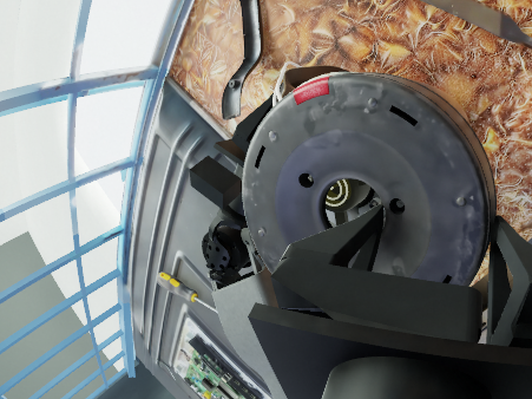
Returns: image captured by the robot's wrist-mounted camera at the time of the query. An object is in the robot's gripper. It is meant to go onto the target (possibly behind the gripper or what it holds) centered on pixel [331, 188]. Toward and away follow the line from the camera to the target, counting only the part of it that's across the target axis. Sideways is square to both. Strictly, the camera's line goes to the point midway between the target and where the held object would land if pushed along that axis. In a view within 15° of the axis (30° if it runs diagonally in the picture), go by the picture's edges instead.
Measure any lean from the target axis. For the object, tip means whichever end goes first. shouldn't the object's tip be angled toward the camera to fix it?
yes

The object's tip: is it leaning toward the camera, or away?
away

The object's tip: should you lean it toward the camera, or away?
toward

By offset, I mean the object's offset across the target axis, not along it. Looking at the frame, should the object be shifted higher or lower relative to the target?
Higher

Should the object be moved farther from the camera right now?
Yes
